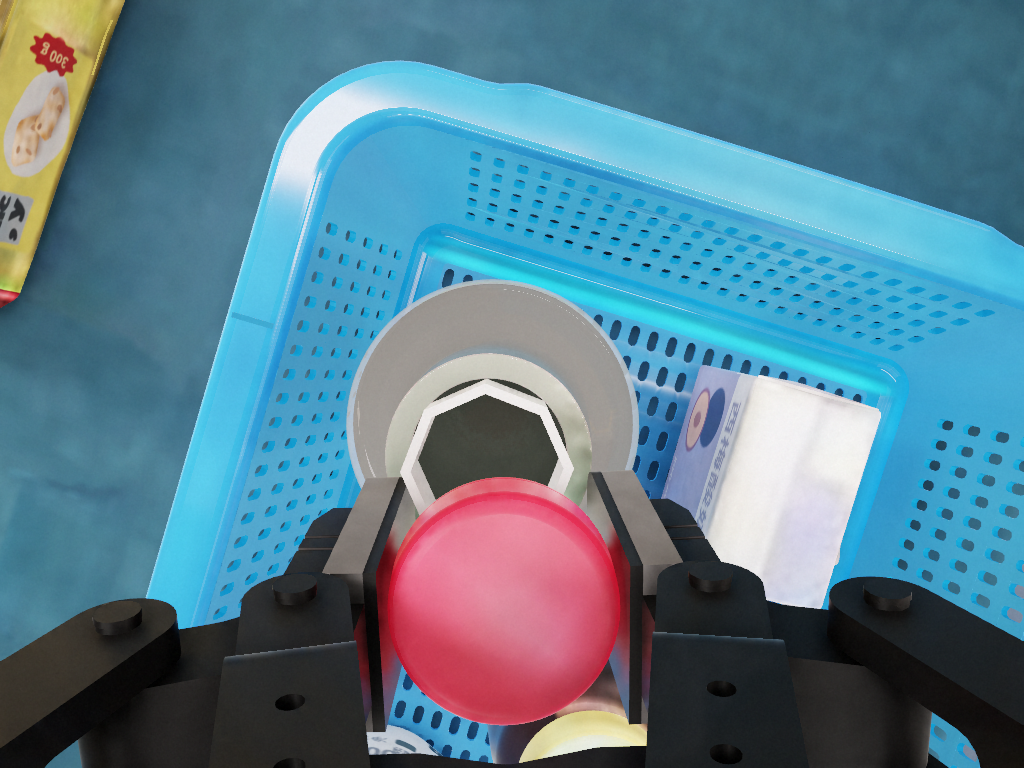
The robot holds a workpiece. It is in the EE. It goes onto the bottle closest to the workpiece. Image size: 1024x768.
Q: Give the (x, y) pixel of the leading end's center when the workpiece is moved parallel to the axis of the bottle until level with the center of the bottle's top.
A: (503,572)

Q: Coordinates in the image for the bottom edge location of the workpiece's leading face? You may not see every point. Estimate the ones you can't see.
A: (503,697)

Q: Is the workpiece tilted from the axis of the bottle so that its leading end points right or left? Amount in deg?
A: 1 degree left

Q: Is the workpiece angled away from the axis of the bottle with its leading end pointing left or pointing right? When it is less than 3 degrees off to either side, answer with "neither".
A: neither

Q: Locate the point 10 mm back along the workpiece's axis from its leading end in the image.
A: (503,602)

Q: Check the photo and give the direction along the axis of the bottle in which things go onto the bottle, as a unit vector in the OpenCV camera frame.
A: [0.00, -0.06, 1.00]

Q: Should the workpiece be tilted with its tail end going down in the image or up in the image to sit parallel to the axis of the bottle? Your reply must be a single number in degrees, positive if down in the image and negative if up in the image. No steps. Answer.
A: 4

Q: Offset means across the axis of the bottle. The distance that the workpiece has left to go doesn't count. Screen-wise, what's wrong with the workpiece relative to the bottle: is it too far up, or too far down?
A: It's too far down on the screen.

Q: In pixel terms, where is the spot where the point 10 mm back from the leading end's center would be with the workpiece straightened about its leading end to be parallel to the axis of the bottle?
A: (503,607)

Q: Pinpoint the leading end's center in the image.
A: (503,586)

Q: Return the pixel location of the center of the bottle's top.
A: (486,470)
